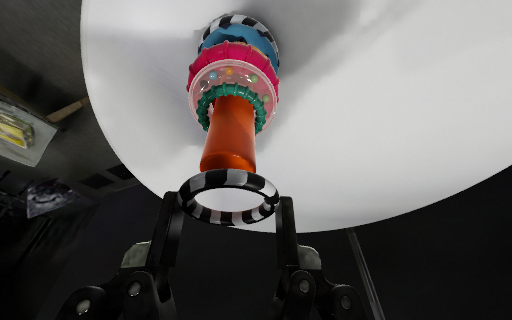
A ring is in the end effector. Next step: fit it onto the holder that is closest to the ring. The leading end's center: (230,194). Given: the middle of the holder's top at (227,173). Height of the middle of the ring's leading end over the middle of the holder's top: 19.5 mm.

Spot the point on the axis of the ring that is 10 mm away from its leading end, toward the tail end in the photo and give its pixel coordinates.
(229,209)
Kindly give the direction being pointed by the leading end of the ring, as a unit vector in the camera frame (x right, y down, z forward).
[-0.02, -0.76, 0.64]
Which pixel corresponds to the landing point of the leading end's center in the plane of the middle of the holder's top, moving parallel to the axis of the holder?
(232,169)
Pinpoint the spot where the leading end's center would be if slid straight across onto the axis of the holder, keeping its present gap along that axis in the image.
(225,197)
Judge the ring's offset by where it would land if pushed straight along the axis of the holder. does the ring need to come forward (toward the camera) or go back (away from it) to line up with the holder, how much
back, 4.5 mm
